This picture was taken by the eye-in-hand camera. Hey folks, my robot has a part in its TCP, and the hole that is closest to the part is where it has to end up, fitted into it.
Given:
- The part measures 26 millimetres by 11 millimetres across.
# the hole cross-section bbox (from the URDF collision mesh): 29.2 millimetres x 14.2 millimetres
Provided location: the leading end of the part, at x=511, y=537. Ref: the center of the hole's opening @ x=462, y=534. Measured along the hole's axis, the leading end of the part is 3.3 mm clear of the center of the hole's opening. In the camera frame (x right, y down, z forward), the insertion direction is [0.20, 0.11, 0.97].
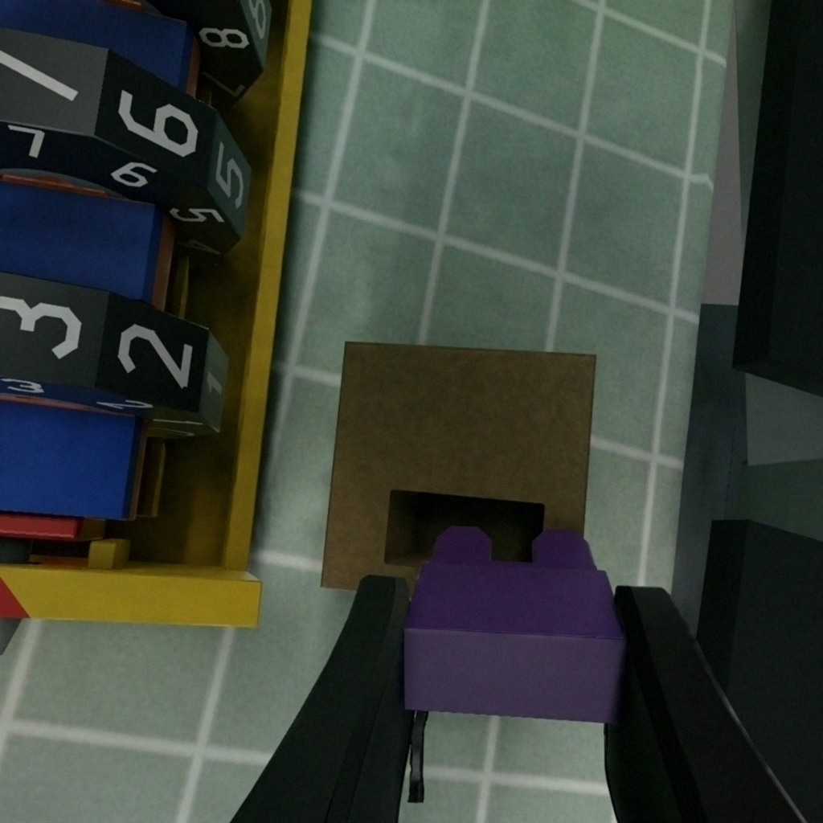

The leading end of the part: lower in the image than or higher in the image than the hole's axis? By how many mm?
0 mm

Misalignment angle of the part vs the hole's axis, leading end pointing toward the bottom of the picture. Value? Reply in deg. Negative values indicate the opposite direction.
-16

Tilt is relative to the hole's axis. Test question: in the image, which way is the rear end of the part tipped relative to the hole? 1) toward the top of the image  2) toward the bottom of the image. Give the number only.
2
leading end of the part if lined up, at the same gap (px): x=460, y=535
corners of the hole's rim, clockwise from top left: x=390, y=488, x=544, y=503, x=539, y=582, x=383, y=563

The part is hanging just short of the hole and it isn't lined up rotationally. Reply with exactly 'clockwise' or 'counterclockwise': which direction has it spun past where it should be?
counterclockwise
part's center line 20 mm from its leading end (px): x=511, y=582

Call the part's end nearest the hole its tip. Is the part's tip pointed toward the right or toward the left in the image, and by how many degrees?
Toward the left, 4°

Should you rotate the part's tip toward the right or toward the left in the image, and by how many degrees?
Toward the right, 4°
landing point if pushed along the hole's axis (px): x=512, y=536
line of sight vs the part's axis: 20°
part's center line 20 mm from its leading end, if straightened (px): x=502, y=545
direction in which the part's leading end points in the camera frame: [0.13, -0.18, 0.98]
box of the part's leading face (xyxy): [445, 524, 580, 550]
